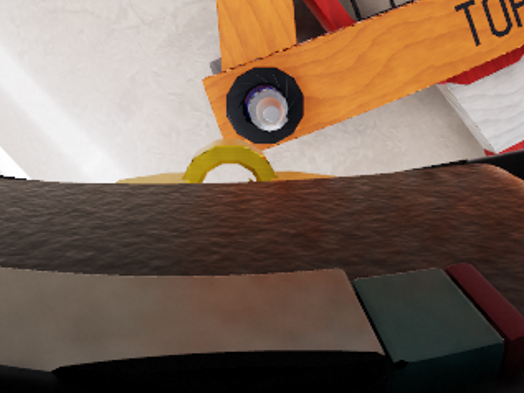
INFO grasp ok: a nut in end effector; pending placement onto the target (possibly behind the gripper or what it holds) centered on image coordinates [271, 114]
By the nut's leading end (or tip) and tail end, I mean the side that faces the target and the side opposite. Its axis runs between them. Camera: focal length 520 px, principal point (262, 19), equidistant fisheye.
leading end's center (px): (229, 182)
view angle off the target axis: 8.1°
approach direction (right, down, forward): [-0.06, 0.06, 1.00]
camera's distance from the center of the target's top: 15.0 cm
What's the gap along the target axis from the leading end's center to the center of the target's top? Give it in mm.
Hard to tell when looking along the axis: roughly 17 to 33 mm. A look from the side would help.
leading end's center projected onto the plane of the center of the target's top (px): (230, 164)
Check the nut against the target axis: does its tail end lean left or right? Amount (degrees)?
Hard to tell from this view: probably between 31.0° left and 5.0° right. I'd look again from closer, or from another side.
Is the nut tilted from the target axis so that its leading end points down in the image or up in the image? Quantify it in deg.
Hard to tell from this view: somewhere between 23.0° up and 13.0° down. I'd look again from closer, or from another side.
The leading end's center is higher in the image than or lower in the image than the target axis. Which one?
lower
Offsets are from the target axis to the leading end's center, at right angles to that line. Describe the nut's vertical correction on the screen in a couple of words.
Move it up
